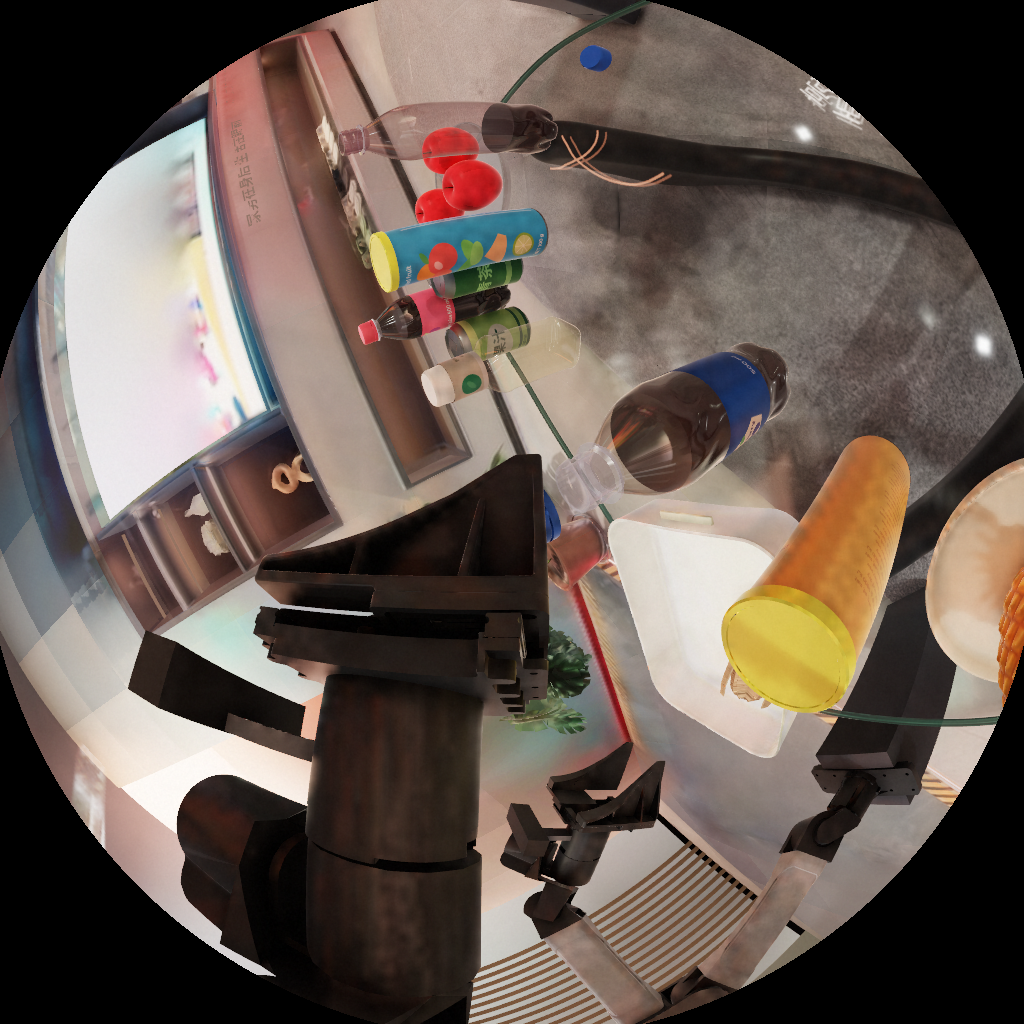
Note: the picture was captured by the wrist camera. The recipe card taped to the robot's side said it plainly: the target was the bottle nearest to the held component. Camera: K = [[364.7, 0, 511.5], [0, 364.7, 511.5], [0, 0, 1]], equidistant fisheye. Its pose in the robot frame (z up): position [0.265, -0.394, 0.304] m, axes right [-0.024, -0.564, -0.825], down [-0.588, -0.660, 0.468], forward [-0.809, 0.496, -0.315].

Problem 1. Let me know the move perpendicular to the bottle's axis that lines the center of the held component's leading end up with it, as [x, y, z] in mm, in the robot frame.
[-0.2, 0.0, 0.0]
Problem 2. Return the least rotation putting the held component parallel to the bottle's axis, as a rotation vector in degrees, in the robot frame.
[1, 0, 0]
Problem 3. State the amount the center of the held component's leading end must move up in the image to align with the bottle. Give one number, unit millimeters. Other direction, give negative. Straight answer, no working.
0
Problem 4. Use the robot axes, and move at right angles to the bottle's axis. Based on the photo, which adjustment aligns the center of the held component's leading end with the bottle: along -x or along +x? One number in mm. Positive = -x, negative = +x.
0
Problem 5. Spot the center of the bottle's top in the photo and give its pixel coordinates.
(571, 489)
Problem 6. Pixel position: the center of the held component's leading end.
(539, 508)
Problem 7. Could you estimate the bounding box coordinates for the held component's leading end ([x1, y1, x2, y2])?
[520, 476, 560, 538]
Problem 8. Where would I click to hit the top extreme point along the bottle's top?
(557, 466)
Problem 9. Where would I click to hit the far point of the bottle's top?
(561, 495)
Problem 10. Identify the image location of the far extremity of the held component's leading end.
(529, 514)
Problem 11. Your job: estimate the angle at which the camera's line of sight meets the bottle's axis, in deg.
62
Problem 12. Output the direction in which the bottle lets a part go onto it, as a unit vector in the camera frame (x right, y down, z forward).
[0.83, -0.47, 0.32]
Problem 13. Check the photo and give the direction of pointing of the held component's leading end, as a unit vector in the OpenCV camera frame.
[0.83, -0.46, 0.31]
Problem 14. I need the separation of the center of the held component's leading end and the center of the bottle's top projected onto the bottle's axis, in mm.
19
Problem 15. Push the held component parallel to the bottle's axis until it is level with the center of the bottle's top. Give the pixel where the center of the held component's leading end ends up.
(571, 489)
